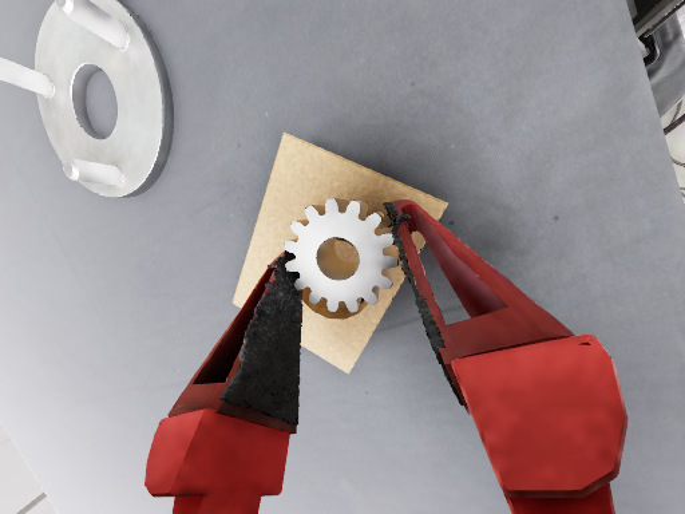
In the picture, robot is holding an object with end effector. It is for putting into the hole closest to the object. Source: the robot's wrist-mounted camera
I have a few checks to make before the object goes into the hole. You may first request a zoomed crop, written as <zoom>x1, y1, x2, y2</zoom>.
<zoom>250, 80, 580, 410</zoom>
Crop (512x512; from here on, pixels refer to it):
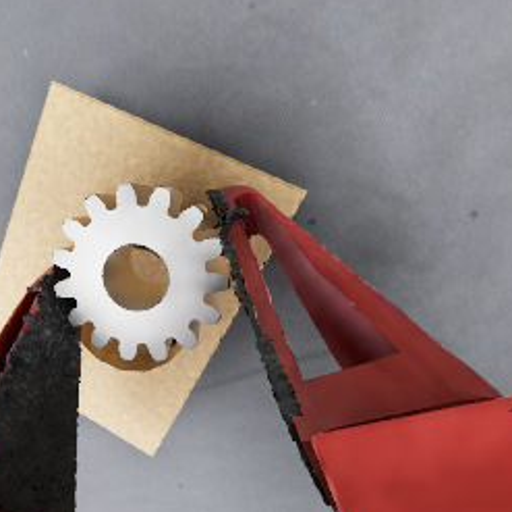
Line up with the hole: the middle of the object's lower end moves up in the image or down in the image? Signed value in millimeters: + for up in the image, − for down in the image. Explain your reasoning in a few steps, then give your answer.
Leading end at (155, 258), hole at (127, 311)
Gap along the axis ≈ 7.9 mm
Pushed straight in, it lands at (160, 255)
Its miss has a component of 58.4 px up in the image
Scale that way ≈ 2.86 px/mm
Offset = 58.4 / 2.86 = 20.4 mm
Answer: -20.4
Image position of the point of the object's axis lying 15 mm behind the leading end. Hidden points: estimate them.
(144, 269)
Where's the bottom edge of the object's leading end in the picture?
(155, 323)
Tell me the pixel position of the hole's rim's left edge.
(68, 306)
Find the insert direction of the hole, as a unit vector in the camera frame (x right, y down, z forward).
[0.26, -0.19, 0.95]
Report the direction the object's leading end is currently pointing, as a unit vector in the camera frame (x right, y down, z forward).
[0.22, -0.23, 0.95]
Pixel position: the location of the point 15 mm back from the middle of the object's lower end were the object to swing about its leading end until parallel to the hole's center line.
(142, 267)
